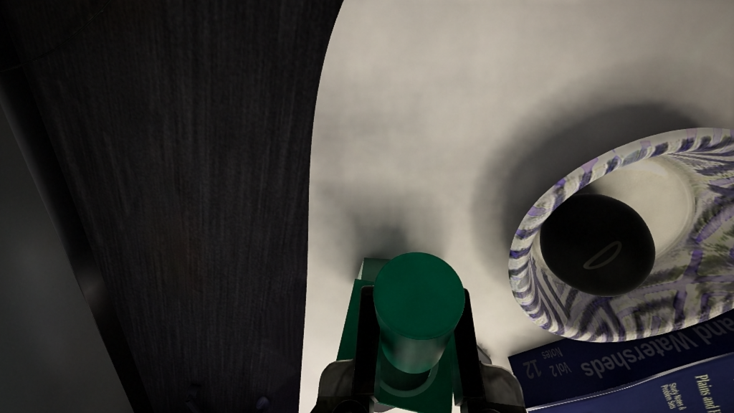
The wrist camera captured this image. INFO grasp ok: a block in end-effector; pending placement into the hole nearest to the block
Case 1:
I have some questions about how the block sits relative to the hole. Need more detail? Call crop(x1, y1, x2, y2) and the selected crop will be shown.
crop(340, 243, 510, 413)
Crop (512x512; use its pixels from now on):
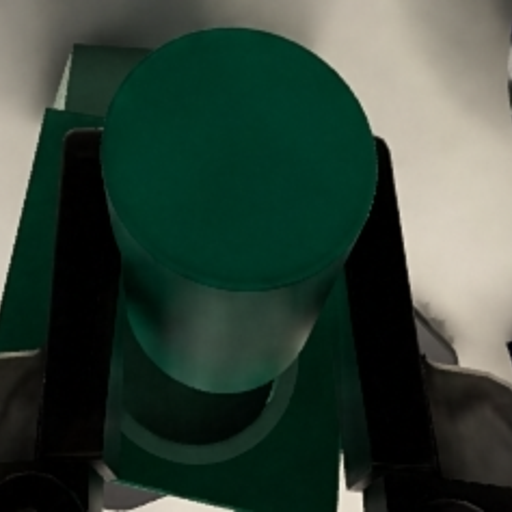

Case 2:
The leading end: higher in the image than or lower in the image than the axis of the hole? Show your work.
Leading end at [217, 289], hole at [190, 340]
Gap along the axis ≈ 29.3 mm
Pushed straight in, it lands at [213, 320]
Its miss has a component of 19.8 px toward the top of the picture
Scale that way ≈ 6.12 px/mm
Offset = 19.8 / 6.12 = 3.2 mm
=> Higher

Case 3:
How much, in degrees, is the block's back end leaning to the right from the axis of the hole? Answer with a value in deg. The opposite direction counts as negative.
1

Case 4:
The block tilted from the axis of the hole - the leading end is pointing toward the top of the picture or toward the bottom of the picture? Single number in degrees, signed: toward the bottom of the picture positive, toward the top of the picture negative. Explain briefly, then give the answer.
Leading end at [217, 289]
50 mm back along its center line: [233, 172]
If it were straight, that would be at [229, 201]
The difference has a component of 29.6 px toward the top of the picture
At about 9.14 px/mm, that's 29.6 / 9.14 = 3.2 mm
Its back end leans asin(3.2 / 50) = 4° that way, so its leading end points toward the bottom of the picture
=> 4
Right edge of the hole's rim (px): [282, 339]
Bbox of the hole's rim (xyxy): [100, 246, 282, 445]
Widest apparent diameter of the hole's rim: 200 px
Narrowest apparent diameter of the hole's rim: 180 px
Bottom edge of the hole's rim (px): [196, 445]
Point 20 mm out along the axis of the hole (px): [191, 322]
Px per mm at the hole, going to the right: 5.7
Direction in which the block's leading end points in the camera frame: [0.08, 0.60, 0.80]
